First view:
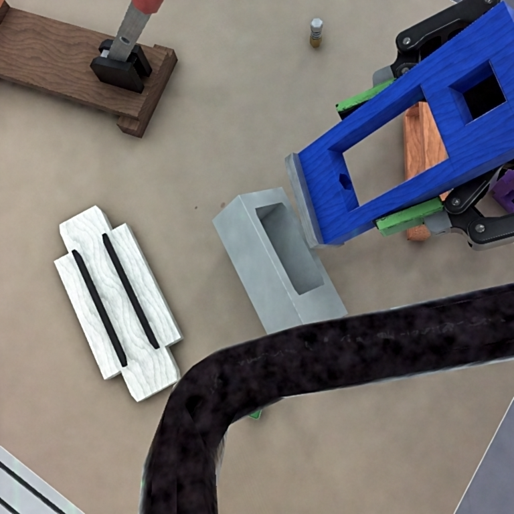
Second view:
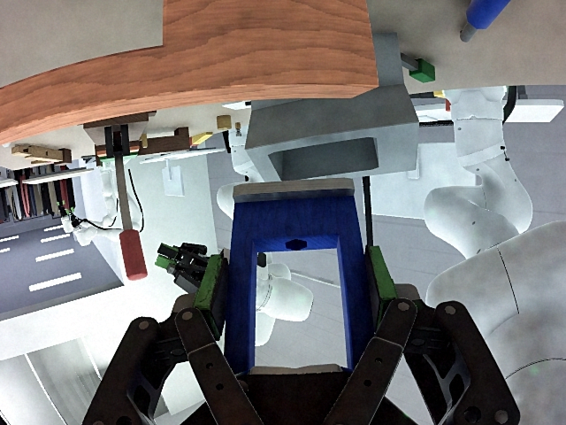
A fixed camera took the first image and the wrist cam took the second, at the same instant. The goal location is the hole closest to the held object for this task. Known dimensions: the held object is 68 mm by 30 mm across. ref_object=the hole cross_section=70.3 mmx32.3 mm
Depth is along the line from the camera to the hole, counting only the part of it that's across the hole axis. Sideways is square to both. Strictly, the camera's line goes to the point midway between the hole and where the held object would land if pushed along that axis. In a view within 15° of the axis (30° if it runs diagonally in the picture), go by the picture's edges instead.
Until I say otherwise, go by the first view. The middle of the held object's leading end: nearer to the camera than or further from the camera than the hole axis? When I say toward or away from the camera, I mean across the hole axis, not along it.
further

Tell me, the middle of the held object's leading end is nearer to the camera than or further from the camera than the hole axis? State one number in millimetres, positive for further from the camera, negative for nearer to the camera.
+10.7

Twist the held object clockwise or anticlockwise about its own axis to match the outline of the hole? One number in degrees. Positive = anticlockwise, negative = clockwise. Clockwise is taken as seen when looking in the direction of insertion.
+13

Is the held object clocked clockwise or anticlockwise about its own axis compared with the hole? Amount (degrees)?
clockwise, 13°

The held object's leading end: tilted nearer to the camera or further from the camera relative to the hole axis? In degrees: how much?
nearer, 1°

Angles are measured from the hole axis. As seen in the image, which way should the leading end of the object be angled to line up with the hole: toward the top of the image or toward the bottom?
bottom

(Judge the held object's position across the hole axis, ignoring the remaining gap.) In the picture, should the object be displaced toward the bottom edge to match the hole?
Yes

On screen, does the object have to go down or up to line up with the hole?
Down

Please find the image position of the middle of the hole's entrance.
(290, 246)

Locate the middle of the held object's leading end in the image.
(310, 203)

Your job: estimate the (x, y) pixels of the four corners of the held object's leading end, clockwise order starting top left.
(282, 157), (311, 163), (337, 248), (308, 248)

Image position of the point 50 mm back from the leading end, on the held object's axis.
(366, 168)

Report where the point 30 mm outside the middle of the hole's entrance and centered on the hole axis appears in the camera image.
(317, 228)

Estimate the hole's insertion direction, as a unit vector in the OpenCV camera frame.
[-0.56, 0.41, 0.72]

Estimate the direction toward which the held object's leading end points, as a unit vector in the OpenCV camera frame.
[-0.62, 0.35, 0.71]

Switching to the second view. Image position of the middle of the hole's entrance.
(325, 160)

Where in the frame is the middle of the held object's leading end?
(294, 196)

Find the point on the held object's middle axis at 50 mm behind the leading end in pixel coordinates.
(297, 274)

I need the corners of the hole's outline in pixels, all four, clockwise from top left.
(266, 153), (376, 135), (379, 168), (282, 182)

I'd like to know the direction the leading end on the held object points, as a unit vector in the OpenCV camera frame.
[-0.01, -0.83, 0.56]

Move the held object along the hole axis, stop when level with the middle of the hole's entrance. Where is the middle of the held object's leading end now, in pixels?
(295, 158)

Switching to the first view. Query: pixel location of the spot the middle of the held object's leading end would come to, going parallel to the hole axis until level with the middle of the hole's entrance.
(284, 223)

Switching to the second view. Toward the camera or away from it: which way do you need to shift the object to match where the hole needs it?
Away
